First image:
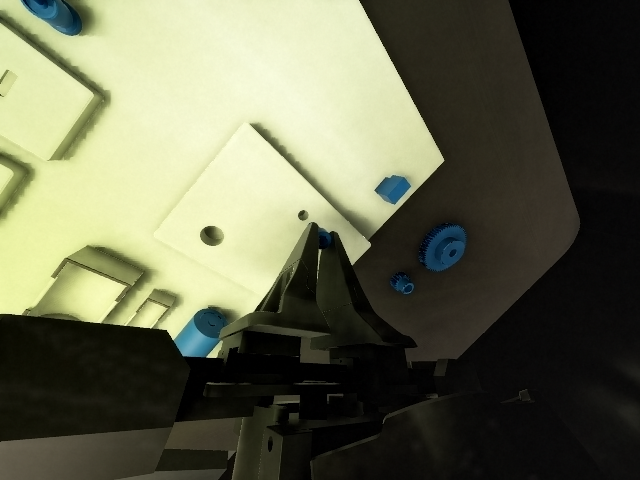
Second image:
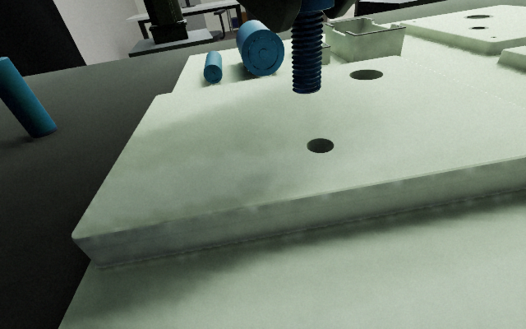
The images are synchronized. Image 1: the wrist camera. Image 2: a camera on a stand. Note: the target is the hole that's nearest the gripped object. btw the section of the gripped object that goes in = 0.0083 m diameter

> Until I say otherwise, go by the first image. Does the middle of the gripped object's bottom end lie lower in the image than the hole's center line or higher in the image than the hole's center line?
lower
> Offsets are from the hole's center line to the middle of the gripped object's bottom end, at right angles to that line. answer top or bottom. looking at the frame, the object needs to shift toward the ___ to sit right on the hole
top
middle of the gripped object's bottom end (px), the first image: (312, 226)
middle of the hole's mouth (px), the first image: (303, 215)
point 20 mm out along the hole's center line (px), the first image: (308, 222)
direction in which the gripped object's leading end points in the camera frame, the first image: [-0.26, -0.38, 0.89]
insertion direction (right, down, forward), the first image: [-0.28, -0.39, 0.88]
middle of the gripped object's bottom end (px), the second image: (306, 89)
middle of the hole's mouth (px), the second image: (320, 145)
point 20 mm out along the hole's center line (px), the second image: (321, 88)
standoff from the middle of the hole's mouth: 20.1 mm
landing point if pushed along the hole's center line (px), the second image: (307, 146)
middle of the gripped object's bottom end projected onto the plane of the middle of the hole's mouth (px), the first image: (306, 219)
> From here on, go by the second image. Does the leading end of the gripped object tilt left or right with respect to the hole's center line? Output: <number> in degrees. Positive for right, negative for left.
-1.0
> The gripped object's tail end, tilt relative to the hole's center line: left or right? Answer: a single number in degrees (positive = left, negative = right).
-1.0
